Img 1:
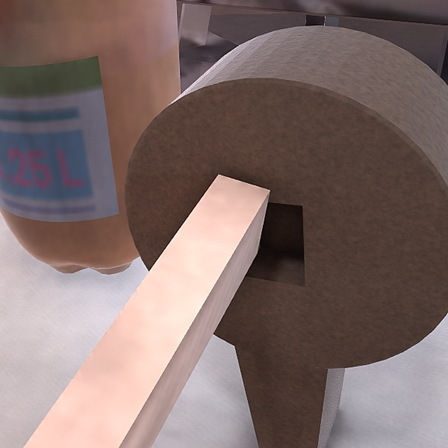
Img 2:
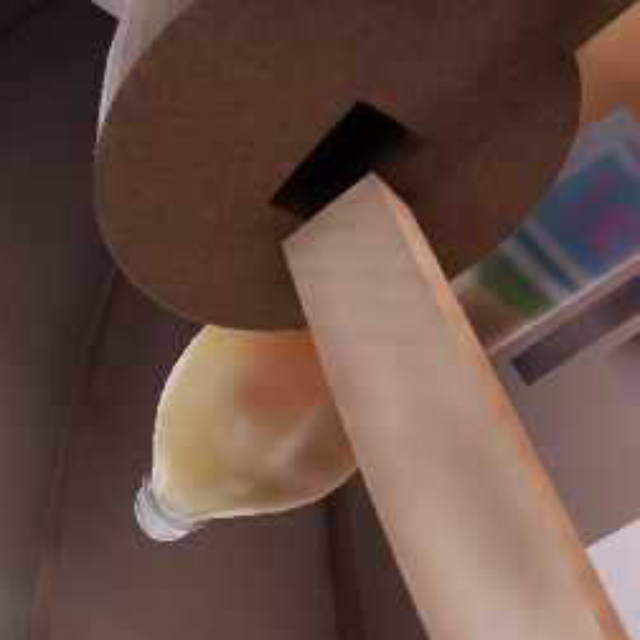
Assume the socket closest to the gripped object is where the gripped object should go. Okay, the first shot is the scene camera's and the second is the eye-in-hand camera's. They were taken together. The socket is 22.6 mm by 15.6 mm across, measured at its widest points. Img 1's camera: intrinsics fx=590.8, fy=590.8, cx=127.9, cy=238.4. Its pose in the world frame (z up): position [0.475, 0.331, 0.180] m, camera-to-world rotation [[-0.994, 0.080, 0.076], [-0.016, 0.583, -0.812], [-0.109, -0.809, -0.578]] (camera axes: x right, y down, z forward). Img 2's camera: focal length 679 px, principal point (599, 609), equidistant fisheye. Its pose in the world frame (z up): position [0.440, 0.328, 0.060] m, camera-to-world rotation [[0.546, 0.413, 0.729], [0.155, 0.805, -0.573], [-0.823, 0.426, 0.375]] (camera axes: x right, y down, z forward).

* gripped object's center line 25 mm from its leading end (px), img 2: (388, 324)
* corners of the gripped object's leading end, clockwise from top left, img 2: (281, 243), (372, 171), (410, 209), (324, 274)
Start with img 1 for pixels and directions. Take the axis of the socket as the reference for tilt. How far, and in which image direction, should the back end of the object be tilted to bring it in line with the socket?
2° to the left
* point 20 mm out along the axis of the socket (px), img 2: (375, 249)
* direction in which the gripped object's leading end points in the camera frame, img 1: [0.48, -0.60, 0.65]
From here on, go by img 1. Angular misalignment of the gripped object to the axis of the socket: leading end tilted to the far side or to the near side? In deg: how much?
near side, 3°
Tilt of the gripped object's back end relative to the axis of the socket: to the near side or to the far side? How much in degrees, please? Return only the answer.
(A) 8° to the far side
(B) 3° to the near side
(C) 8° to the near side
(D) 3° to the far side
D
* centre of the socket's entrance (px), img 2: (347, 170)
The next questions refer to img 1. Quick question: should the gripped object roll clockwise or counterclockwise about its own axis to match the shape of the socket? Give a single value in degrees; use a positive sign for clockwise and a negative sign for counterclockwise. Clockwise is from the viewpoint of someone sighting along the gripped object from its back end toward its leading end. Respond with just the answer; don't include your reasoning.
-14
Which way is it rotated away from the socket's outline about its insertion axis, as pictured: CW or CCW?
CW
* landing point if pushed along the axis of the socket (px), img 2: (344, 217)
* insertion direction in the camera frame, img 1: [0.49, -0.55, 0.68]
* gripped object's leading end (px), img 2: (346, 224)
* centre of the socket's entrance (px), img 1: (270, 243)
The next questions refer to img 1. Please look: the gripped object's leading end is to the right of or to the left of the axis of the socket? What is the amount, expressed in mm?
left, 9.7 mm
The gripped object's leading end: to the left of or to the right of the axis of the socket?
left
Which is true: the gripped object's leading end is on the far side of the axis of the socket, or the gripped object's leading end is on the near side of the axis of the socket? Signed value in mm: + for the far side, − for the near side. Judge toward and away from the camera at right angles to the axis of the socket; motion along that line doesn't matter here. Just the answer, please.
-3.8
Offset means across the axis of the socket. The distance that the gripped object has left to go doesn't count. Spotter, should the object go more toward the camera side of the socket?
No
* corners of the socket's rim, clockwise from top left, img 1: (234, 198), (302, 205), (305, 286), (242, 275)
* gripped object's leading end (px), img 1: (238, 215)
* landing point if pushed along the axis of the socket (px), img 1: (241, 210)
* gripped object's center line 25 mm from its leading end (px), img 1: (194, 285)
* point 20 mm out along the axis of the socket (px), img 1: (239, 295)
